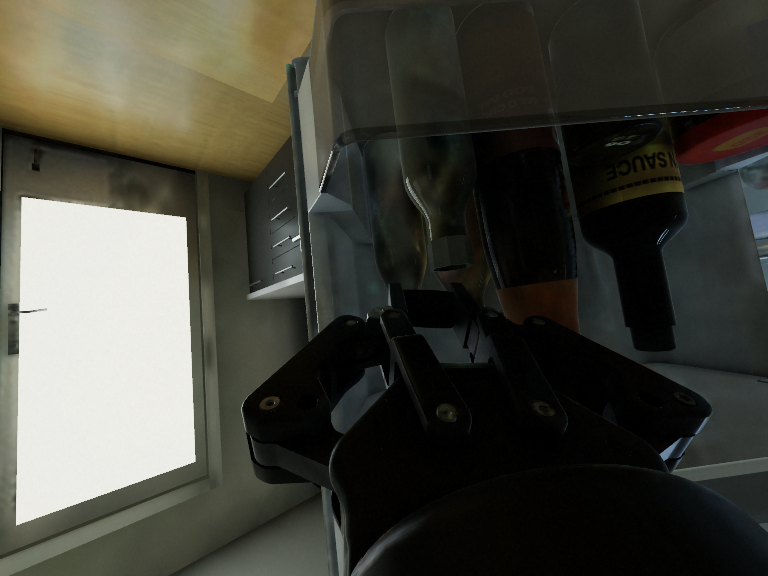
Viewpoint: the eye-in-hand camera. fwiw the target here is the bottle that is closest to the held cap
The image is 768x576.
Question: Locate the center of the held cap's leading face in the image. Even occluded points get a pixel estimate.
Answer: (427, 290)

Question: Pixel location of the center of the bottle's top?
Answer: (451, 268)

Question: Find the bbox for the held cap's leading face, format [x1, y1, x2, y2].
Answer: [401, 289, 455, 292]

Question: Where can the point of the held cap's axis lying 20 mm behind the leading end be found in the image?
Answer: (426, 326)

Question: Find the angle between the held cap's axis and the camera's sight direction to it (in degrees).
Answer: 88°

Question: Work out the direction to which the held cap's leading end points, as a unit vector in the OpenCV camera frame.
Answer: [0.05, -1.00, 0.04]

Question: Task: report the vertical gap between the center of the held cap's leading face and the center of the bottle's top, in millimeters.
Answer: 12.1 mm

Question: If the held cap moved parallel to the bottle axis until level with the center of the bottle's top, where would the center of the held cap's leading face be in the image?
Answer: (425, 270)

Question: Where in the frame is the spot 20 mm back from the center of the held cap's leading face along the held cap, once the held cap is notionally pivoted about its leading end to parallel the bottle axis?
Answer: (432, 326)

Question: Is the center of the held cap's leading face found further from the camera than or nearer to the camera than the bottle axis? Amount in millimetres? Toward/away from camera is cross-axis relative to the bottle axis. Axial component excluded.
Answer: Hard to tell from this view: probably between 17.0 mm nearer and 2.0 mm further. I'd look again from closer, or from another side.

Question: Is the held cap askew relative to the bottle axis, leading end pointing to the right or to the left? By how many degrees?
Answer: Right, 10°

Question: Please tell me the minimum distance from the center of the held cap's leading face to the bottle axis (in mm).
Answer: 17.6 mm
